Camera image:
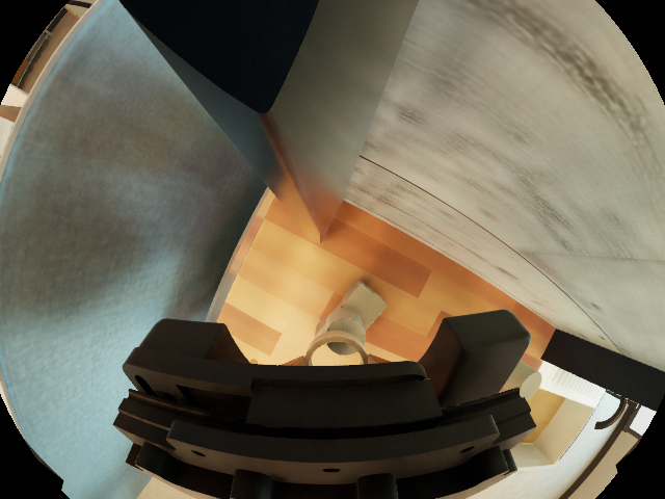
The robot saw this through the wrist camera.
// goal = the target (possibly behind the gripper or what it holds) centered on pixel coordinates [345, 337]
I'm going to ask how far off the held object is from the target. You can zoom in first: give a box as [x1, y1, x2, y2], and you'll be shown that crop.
[280, 300, 390, 410]
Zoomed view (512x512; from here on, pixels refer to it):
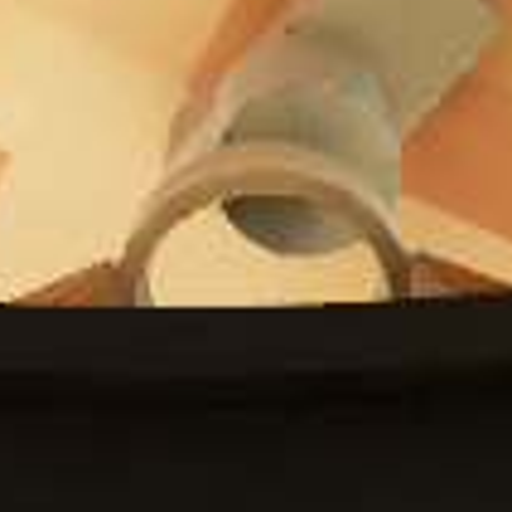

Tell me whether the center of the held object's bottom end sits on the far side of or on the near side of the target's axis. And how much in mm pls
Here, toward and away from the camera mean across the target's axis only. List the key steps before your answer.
Leading end at (263, 274), target at (308, 173)
Gap along the axis ≈ 12.0 mm
Pushed straight on, it lands at (261, 239)
Its miss has a component of 61.5 px to the far side
Scale that way ≈ 5.95 px/mm
Offset = 61.5 / 5.95 = 10.3 mm
So: 10.3 mm to the far side

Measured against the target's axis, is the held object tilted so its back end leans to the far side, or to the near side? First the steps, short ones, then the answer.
If it were straight, the held object would be seen about 27° from end-on
It's seen about 20° from end-on
Its back end leans 27 - 20 = 7° to the near side, so its leading end points to the far side
So: Near side

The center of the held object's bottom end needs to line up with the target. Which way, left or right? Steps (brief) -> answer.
Leading end at (263, 274), target at (308, 173)
Gap along the axis ≈ 12.0 mm
Pushed straight on, it lands at (261, 239)
Its miss has a component of 52.3 px left
Scale that way ≈ 6.59 px/mm
Offset = 52.3 / 6.59 = 7.9 mm
So: Right
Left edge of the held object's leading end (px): (124, 284)
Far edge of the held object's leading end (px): (275, 396)
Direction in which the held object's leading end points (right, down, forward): [0.01, 0.09, 1.00]
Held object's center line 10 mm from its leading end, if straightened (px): (264, 306)
